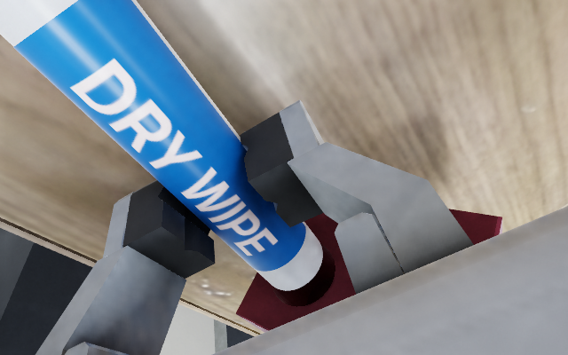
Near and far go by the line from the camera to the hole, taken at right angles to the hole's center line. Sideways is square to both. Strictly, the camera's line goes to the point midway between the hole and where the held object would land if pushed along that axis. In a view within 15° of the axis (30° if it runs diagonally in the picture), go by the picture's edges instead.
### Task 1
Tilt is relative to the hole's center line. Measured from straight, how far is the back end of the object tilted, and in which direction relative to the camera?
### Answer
4°, away from the camera

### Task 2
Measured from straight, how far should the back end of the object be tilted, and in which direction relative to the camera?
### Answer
4°, toward the camera

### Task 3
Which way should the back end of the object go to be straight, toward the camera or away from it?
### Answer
Toward the camera, by 4°.
